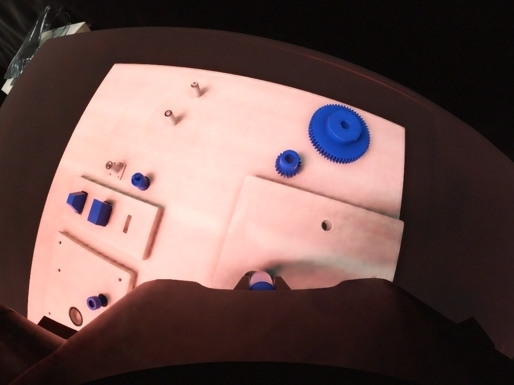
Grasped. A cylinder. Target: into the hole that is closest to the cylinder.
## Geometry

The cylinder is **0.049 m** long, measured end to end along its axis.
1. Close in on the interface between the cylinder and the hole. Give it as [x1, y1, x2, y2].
[220, 230, 320, 330]
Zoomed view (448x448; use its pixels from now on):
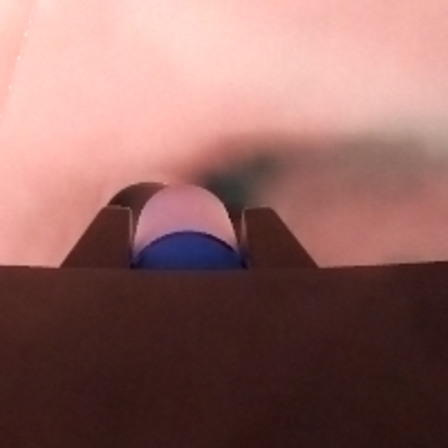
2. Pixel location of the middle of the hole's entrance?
[150, 230]
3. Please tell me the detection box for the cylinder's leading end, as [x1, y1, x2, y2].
[138, 184, 229, 272]
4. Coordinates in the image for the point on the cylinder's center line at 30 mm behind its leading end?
[186, 262]
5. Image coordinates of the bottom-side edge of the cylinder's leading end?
[183, 273]
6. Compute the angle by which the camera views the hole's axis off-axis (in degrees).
9°
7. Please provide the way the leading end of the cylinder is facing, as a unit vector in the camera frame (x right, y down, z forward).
[0.01, 0.22, 0.97]
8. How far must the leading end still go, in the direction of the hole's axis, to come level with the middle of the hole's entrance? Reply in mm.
Can't tell exactly when looking along the axis: probably 0 to 15 mm. A look from the side would settle it.
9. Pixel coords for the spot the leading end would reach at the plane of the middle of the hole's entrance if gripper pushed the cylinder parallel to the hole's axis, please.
[183, 227]
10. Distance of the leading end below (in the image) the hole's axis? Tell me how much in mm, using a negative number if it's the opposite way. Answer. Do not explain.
-0.5
